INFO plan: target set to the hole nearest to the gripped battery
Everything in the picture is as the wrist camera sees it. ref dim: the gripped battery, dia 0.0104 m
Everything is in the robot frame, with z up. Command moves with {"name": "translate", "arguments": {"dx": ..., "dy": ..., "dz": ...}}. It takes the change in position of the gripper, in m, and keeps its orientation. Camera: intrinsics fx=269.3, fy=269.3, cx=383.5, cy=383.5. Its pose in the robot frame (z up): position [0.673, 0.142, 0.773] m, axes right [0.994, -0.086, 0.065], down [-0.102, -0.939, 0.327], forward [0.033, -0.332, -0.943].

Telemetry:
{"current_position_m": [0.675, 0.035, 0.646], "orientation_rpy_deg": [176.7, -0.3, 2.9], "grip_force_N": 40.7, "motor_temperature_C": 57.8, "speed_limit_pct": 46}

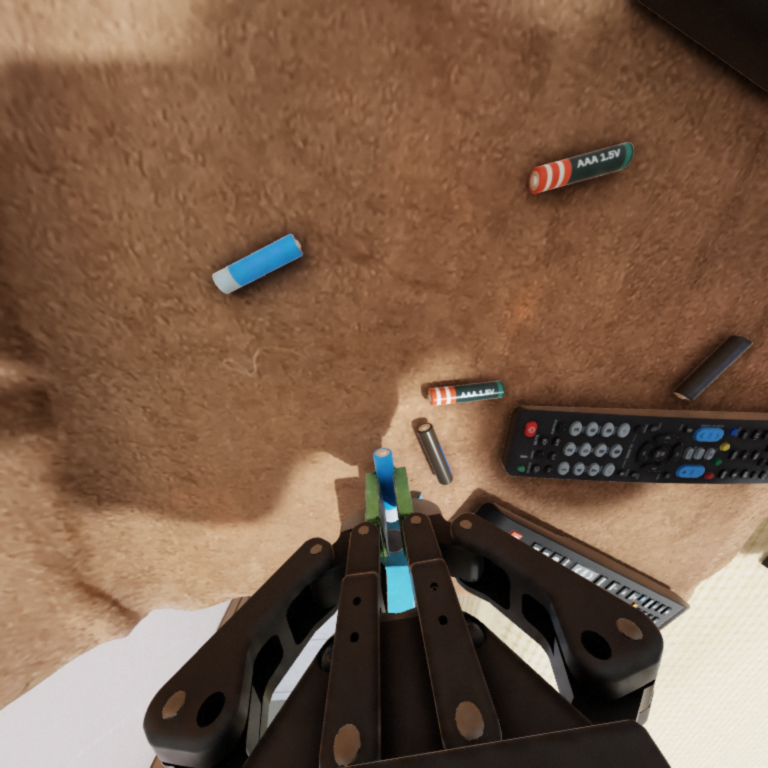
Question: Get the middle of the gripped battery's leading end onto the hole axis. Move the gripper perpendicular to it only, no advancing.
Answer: {"name": "translate", "arguments": {"dx": -0.001, "dy": 0.000, "dz": 0.009}}

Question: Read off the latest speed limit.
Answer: 46%
